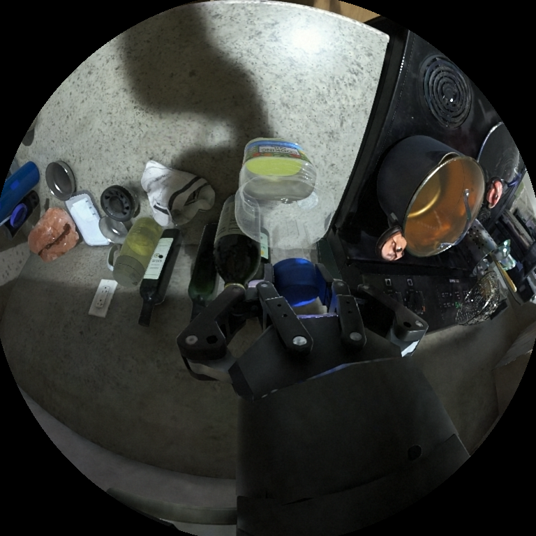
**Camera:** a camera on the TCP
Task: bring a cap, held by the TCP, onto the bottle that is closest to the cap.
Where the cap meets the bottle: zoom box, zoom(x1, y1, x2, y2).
zoom(250, 210, 350, 310)
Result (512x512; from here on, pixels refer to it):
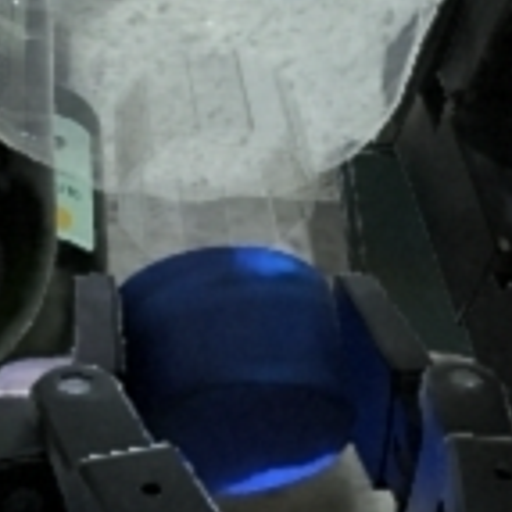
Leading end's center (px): (218, 314)
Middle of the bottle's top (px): (218, 202)
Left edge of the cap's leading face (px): (102, 329)
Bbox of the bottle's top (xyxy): [119, 128, 317, 267]
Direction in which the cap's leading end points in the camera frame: [-0.03, -0.81, 0.58]
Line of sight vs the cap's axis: 56°
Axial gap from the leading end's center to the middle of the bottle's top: 1.46 cm
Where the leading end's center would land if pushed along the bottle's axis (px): (209, 252)
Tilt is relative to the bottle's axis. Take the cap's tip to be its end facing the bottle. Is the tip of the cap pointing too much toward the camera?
Yes
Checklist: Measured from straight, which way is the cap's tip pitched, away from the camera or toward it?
The tip is pitched 2° toward the camera.
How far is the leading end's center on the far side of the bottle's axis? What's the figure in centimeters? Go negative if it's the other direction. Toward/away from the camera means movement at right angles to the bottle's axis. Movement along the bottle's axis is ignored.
+1.34
